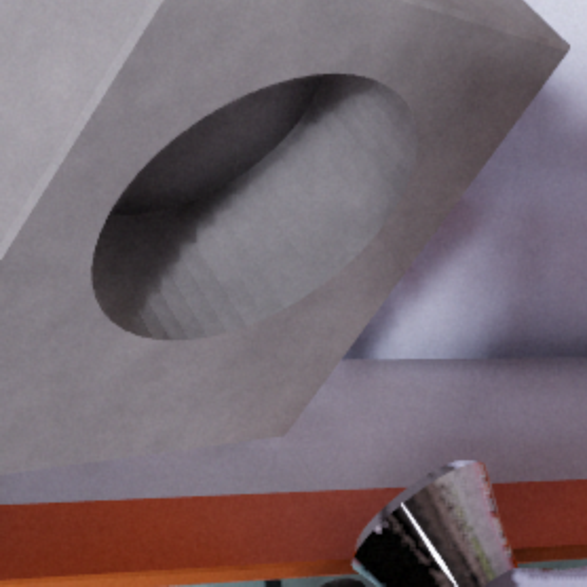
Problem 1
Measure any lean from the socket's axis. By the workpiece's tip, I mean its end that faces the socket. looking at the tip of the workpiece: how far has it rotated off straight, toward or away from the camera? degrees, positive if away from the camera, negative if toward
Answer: -5°
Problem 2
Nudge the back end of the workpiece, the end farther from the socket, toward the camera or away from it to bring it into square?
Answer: Toward the camera
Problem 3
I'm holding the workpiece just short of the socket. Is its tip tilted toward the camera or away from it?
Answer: Toward the camera.
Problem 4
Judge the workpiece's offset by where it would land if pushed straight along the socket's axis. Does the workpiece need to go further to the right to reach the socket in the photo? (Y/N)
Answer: Y
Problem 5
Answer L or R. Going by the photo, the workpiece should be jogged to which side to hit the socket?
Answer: R
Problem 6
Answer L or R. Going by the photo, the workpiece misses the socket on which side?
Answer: L
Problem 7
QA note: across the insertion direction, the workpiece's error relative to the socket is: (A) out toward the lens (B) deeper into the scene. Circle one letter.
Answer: A
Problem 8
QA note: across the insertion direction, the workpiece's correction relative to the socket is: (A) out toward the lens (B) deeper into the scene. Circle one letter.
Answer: B
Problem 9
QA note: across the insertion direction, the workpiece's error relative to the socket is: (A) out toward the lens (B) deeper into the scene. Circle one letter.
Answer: A
